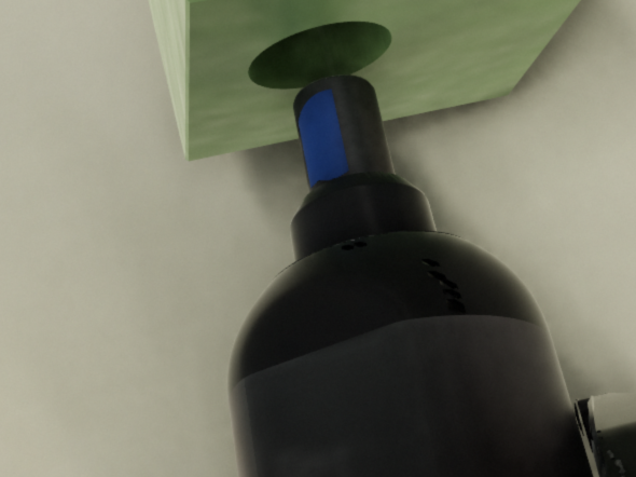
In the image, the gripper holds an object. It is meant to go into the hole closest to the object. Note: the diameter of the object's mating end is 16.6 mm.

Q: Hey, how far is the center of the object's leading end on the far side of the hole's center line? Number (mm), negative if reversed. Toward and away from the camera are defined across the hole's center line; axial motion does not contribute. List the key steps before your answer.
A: Leading end at (333, 97), hole at (320, 57)
Gap along the axis ≈ 2.9 mm
Pushed straight in, it lands at (327, 75)
Its miss has a component of 20.0 px to the far side
Scale that way ≈ 3.04 px/mm
Offset = 20.0 / 3.04 = 6.6 mm
Final answer: 6.6
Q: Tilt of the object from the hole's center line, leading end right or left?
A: right
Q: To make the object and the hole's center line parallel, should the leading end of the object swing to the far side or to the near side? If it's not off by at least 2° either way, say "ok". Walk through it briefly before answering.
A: If it were straight, the object would be seen about 70° from end-on
It's seen about 58° from end-on
Its rear end leans 70 - 58 = 12° to the near side, so its leading end points to the far side
Final answer: near side
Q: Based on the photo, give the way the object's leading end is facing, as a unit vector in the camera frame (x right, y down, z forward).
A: [-0.19, -0.85, 0.49]
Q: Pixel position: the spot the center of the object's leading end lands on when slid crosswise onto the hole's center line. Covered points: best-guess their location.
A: (326, 79)
